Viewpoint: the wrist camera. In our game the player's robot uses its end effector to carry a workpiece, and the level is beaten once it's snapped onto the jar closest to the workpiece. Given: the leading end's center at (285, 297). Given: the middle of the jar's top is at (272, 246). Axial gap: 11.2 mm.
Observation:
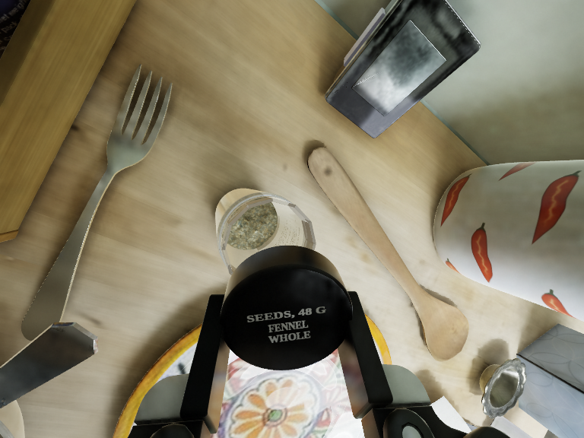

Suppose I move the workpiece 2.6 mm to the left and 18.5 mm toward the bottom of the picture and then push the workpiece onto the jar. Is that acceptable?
No. That move goes the wrong way. Tilt the workpiece's rear end 13° to the right and 11° toward the top of the picture, pivoting on its leading end. Move the workpiece 2.6 mm to the left and 18.5 mm toward the top of the picture. Then slide it straight on.
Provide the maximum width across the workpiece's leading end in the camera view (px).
118 px
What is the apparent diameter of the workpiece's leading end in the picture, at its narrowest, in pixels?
96 px
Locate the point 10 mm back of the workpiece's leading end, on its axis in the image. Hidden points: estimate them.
(287, 316)
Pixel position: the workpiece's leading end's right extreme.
(342, 297)
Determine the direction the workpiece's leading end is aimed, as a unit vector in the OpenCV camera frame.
[-0.09, -0.34, 0.93]
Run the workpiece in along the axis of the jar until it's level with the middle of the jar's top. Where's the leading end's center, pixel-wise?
(278, 286)
